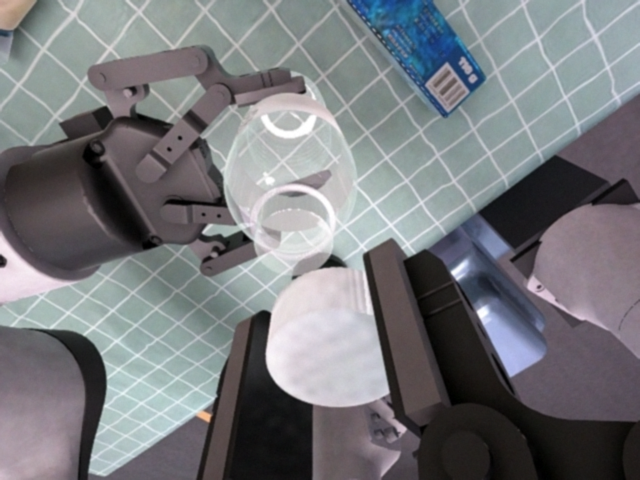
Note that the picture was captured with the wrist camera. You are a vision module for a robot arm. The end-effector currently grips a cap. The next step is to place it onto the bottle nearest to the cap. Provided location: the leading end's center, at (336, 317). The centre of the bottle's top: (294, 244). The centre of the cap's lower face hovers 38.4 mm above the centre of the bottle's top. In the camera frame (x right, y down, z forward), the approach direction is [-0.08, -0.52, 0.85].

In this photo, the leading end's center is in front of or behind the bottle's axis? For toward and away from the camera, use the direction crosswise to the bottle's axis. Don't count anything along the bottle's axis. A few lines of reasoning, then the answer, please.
Leading end at (336, 317), bottle at (294, 244)
Gap along the axis ≈ 38.4 mm
Pushed straight on, it lands at (323, 234)
Its miss has a component of 6.7 px toward the viewer
Scale that way ≈ 2.6 px/mm
Offset = 6.7 / 2.6 = 2.6 mm
Final answer: In front
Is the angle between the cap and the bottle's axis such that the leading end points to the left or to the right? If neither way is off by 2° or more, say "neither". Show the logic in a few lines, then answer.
Leading end at (336, 317)
10 mm back along its center line: (337, 352)
If it were straight, that would be at (342, 351)
The difference has a component of 4.5 px to the left
At about 4.71 px/mm, that's 4.5 / 4.71 = 1.0 mm
Its back end leans asin(1.0 / 10) = 6° that way, so its leading end points to the right
Final answer: Right
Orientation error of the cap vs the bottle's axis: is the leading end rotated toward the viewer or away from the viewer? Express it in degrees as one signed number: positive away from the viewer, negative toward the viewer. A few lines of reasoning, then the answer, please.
If it were straight, the cap would be seen about 44° from end-on
It's seen about 45° from end-on
Its back end leans 45 - 44 = 1° away from the viewer, so its leading end points toward the viewer
Final answer: -1
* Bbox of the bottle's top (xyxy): [254, 209, 333, 275]
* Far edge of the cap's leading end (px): (339, 360)
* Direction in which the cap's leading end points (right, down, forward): [0.02, -0.55, 0.84]
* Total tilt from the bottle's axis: 6°
